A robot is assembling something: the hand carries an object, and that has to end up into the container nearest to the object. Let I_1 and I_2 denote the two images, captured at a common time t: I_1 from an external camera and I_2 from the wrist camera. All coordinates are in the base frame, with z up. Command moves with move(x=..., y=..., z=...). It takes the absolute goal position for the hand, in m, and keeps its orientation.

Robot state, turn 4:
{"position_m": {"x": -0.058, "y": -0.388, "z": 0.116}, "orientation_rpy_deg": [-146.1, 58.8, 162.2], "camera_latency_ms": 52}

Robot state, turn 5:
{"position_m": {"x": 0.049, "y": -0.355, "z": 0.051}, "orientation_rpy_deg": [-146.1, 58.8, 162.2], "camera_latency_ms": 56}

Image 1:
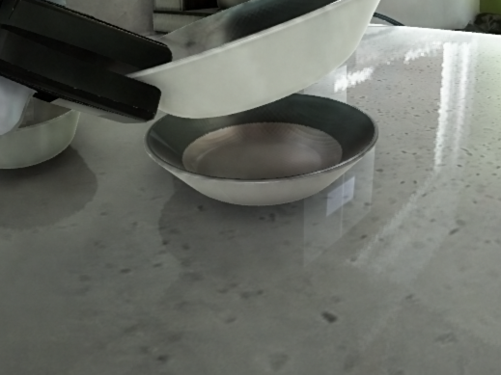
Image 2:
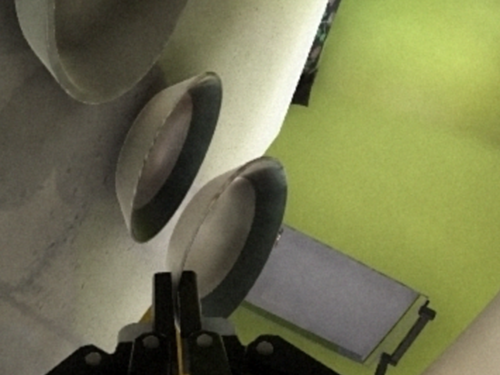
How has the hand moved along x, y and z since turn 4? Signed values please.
{"x": 0.107, "y": 0.033, "z": -0.065}
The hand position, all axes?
{"x": 0.049, "y": -0.355, "z": 0.051}
